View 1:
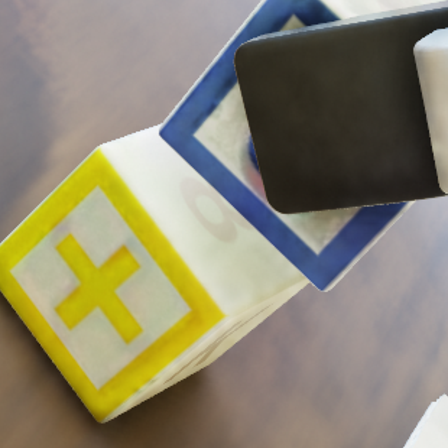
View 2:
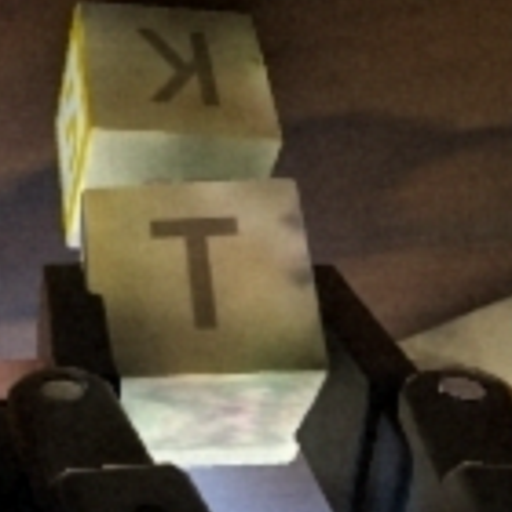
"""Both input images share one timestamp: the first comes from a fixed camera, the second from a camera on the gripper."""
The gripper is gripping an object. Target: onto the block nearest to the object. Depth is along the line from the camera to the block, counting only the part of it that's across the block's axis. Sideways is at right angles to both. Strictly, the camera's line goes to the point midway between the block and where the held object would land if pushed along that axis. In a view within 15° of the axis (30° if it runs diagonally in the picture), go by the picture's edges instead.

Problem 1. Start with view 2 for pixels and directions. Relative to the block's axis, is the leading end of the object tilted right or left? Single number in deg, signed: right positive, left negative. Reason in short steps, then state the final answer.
Leading end at (179, 239)
30 mm back along its center line: (200, 422)
If it were straight, that would be at (204, 411)
The difference has a component of 4.6 px left
At about 7.54 px/mm, that's 4.6 / 7.54 = 0.6 mm
Its back end leans asin(0.6 / 30) = 1° that way, so its leading end points right
So: +1

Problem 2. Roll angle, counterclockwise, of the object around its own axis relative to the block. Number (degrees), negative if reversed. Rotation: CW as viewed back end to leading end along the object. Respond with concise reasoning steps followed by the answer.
Across its leading end, its midline runs from (79, 243) to (281, 235)
Matched to the block, that would run from (80, 235) to (278, 242)
So it's rolled about 8° counterclockwise
So: +8

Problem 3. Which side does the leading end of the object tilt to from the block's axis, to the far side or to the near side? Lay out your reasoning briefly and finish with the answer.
If it were straight, the object would be seen about 51° from end-on
It's seen about 57° from end-on
Its back end leans 57 - 51 = 6° to the far side, so its leading end points to the near side
So: Near side

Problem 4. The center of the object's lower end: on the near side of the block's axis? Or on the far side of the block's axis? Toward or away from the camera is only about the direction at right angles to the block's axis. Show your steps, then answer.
View 2: leading end at (179, 239), block at (169, 198)
View 1: leading end at (282, 175), block at (222, 204)
Let g be the gap along the axis, d the offset away from view 2's camera, and s the offset to the right in view 2
s ≈ 0.6 mm
In view 2 it looks 6.3 mm out along the axis: 0.76 g + 0.65 d = 6.3
In view 1 it looks 2.5 mm across the axis (down is positive): -0.99 d + 0.12 s = 2.5
Solving: g = 10.4 mm, d = -2.5 mm
So: Near side
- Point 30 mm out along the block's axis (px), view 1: (368, 72)
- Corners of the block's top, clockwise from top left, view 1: (98, 143), (213, 98), (337, 260), (232, 322)
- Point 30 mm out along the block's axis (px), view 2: (191, 357)
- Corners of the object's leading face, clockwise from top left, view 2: (79, 183), (297, 174), (267, 288), (78, 295)
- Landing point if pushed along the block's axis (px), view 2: (172, 187)
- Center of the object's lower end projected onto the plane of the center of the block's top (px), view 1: (234, 218)
